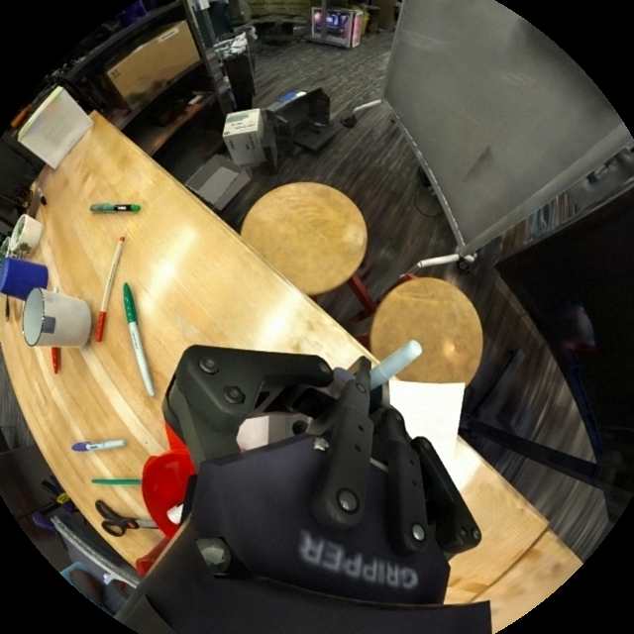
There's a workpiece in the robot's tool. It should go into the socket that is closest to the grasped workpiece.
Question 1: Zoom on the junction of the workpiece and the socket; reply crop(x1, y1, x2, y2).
crop(260, 380, 360, 480)
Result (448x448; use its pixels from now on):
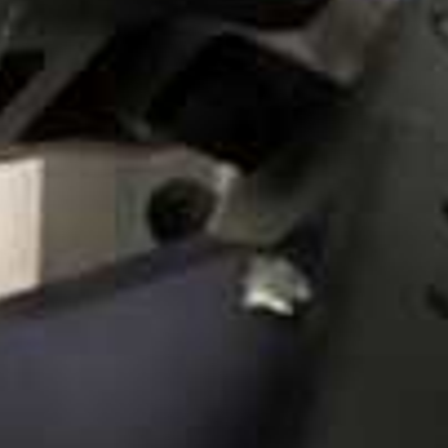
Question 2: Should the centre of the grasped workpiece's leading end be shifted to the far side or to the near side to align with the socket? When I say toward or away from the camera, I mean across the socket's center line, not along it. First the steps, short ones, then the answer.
Leading end at (220, 189), socket at (185, 218)
Gap along the axis ≈ 18.9 mm
Pushed straight in, it lands at (172, 215)
Its miss has a component of 10.3 px to the near side
Scale that way ≈ 4.82 px/mm
Offset = 10.3 / 4.82 = 2.1 mm
Final answer: Far side
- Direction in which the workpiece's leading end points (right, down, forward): [-0.48, 0.61, 0.63]
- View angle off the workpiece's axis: 33°
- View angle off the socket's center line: 29°
